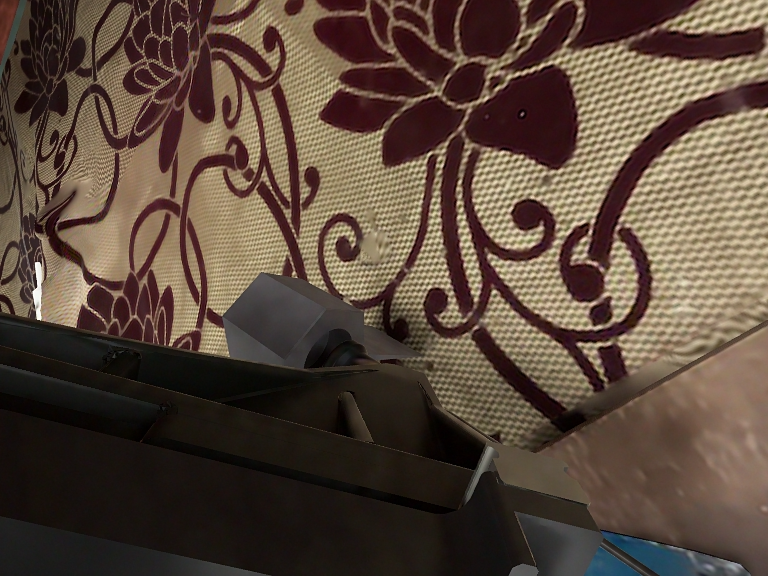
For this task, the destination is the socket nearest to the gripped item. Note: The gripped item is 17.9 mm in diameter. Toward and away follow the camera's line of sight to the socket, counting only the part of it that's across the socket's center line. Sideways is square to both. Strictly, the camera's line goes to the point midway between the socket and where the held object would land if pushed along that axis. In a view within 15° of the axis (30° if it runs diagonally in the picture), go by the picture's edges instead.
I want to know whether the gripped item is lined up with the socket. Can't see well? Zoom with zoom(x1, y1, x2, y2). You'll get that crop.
zoom(270, 290, 390, 410)
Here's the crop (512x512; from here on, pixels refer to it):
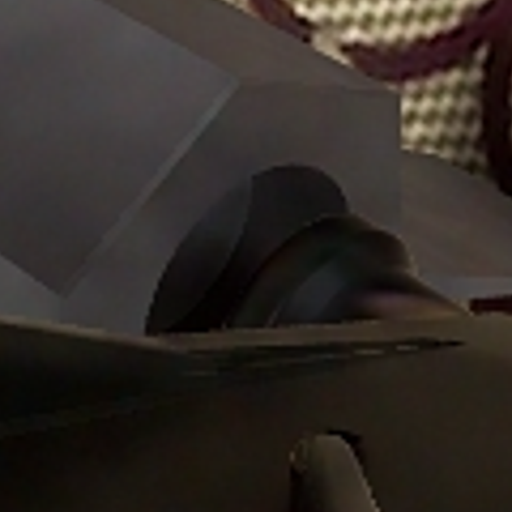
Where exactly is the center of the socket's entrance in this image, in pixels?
(251, 293)
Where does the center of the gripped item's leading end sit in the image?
(296, 313)
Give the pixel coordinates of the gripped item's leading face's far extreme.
(344, 345)
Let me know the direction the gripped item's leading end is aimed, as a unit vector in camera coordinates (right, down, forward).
[-0.76, -0.40, 0.51]
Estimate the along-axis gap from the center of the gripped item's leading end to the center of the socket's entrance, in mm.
4.7
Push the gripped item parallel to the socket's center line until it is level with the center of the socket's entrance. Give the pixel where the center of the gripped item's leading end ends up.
(253, 286)
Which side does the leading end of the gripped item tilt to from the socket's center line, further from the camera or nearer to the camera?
nearer
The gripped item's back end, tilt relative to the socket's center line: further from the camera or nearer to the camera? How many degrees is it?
4° further
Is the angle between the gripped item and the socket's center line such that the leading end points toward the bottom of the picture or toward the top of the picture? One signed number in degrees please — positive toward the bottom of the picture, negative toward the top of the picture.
-1
